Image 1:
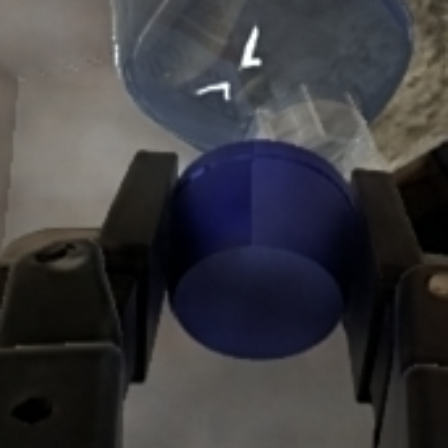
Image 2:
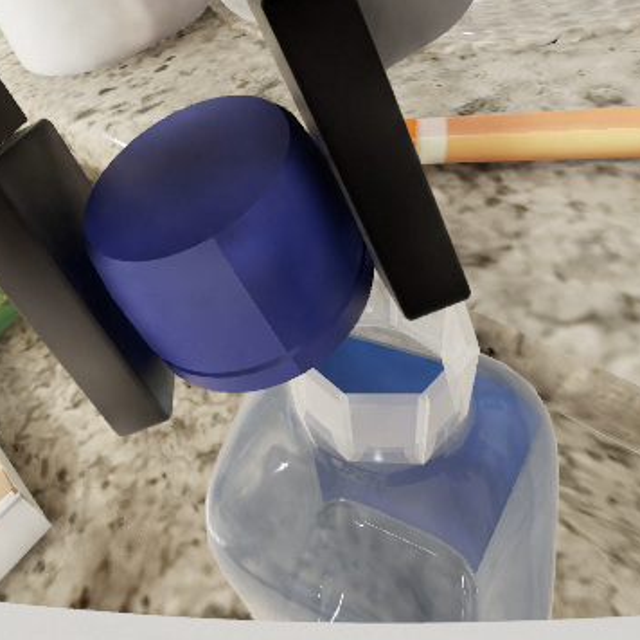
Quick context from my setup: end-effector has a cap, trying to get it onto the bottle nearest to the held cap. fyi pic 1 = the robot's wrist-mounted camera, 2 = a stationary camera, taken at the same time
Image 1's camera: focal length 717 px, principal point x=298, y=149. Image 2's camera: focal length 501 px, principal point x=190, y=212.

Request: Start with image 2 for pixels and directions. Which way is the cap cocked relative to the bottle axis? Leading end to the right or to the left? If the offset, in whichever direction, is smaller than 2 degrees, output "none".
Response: right

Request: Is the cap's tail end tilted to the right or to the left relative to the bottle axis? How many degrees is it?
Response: left, 12 degrees

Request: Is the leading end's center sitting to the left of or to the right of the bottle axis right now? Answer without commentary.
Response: left

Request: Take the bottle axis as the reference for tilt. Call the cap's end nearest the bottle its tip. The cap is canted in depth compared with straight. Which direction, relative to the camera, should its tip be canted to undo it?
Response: Toward the camera

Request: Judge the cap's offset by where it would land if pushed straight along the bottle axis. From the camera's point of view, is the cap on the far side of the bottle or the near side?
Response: The far side

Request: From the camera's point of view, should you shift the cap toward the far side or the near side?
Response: The near side

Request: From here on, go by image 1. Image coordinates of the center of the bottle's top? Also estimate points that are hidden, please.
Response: x=325, y=189

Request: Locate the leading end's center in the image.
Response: x=262, y=210

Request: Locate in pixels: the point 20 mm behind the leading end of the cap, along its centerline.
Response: x=258, y=299

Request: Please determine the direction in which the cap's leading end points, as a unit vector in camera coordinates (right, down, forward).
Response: [-0.01, -0.60, 0.80]

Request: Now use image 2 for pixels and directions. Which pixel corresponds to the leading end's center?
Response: x=254, y=282

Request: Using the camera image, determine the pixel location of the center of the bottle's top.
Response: x=371, y=319

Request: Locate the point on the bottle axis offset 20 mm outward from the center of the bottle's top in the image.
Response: x=367, y=214

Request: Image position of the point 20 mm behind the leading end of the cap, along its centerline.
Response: x=186, y=179

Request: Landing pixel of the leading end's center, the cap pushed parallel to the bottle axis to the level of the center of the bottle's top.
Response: x=265, y=322

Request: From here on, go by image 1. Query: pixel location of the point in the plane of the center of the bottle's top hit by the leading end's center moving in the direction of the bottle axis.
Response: x=253, y=177

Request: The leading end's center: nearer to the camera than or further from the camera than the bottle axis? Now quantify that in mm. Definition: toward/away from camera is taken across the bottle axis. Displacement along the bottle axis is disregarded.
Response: nearer, 8.6 mm

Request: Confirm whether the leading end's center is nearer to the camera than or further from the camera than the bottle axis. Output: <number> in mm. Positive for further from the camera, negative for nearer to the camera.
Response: -8.6
